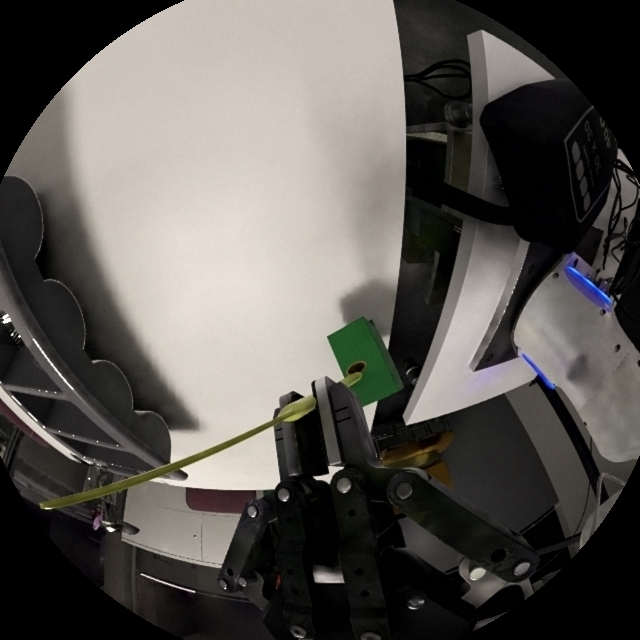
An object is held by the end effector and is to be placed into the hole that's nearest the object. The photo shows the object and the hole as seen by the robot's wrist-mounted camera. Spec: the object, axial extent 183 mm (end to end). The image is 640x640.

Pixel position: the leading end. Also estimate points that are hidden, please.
(355, 376)
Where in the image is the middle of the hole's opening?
(356, 368)
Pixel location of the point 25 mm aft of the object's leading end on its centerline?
(347, 381)
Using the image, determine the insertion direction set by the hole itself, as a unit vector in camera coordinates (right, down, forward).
[0.42, 0.21, 0.88]
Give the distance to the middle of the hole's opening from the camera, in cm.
20.5 cm
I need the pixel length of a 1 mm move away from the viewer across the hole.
1.1
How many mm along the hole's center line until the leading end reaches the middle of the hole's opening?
Hard to tell at this size: about 7 to 29 mm. A closer look would help.
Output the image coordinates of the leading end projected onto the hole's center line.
(349, 368)
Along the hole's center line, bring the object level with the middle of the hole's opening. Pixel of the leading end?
(362, 376)
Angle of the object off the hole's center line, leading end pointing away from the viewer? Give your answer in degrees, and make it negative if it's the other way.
+3
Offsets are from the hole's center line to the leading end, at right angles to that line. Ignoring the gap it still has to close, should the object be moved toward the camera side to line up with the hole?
No
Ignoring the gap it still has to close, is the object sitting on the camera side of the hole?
Yes
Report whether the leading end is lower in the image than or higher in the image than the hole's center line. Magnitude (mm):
6.7 mm lower
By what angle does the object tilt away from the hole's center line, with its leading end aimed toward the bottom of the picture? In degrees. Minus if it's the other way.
-7
